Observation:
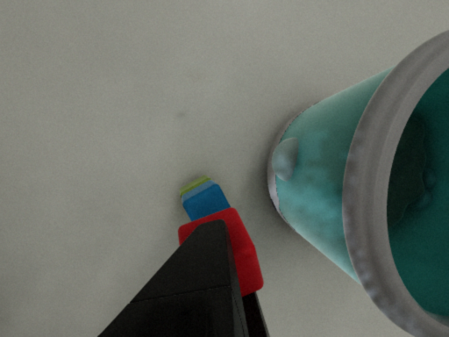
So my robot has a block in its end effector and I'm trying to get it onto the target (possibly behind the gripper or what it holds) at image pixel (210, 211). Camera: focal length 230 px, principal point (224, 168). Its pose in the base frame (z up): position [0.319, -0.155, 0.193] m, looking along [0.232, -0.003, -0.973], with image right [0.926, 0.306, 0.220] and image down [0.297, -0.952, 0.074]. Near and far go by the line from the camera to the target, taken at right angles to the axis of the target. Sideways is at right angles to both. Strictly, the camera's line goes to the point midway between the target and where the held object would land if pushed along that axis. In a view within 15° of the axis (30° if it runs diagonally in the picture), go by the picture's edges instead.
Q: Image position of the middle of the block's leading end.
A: (212, 233)

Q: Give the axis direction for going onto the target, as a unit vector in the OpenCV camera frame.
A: [-0.22, -0.07, 0.97]

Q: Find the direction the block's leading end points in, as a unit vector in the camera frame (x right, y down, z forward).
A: [-0.25, -0.45, 0.86]

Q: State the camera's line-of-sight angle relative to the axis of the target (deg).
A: 17

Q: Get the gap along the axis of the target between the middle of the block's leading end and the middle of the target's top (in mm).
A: 38.2

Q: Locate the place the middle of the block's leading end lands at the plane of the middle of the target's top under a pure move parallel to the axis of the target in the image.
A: (202, 212)

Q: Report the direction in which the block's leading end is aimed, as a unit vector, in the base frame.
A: [-0.17, 0.35, -0.92]

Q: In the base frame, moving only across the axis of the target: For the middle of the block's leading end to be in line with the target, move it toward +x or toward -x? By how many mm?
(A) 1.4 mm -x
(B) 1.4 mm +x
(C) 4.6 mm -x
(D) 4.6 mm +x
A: D

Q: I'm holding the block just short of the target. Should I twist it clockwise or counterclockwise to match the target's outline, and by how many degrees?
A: Counterclockwise, 8 degrees.

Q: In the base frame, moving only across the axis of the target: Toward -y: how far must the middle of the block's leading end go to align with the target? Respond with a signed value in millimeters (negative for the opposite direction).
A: -1.7

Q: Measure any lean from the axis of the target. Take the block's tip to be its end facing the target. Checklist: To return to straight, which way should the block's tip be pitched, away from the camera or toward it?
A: The tip should be pitched 21° away from the camera.

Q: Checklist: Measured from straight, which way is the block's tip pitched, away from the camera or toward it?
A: The tip is pitched 21° toward the camera.

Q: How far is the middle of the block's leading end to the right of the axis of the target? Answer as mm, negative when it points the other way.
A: -4.4

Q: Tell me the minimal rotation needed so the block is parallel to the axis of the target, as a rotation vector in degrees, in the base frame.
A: [-20, -10, 0]
